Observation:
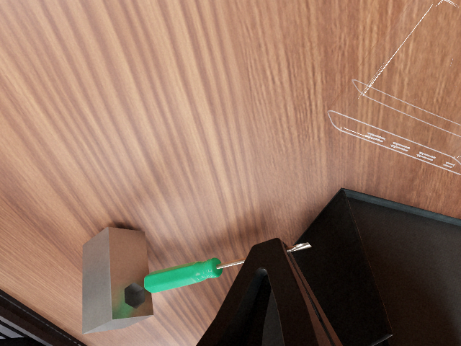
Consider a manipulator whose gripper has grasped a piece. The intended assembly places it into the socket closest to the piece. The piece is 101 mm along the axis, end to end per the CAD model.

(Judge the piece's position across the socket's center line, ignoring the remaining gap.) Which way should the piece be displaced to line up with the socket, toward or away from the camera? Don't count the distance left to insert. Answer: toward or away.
toward

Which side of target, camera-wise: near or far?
Far.

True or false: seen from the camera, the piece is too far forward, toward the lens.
False

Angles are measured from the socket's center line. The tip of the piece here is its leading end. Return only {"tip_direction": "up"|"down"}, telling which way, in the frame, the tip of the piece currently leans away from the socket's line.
{"tip_direction": "up"}

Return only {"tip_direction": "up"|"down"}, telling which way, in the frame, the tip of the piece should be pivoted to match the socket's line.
{"tip_direction": "down"}

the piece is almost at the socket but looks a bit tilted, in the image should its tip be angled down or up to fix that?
its tip should be angled down.

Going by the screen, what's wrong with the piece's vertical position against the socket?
It's high

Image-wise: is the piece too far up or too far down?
Too far up

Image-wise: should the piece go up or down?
Down
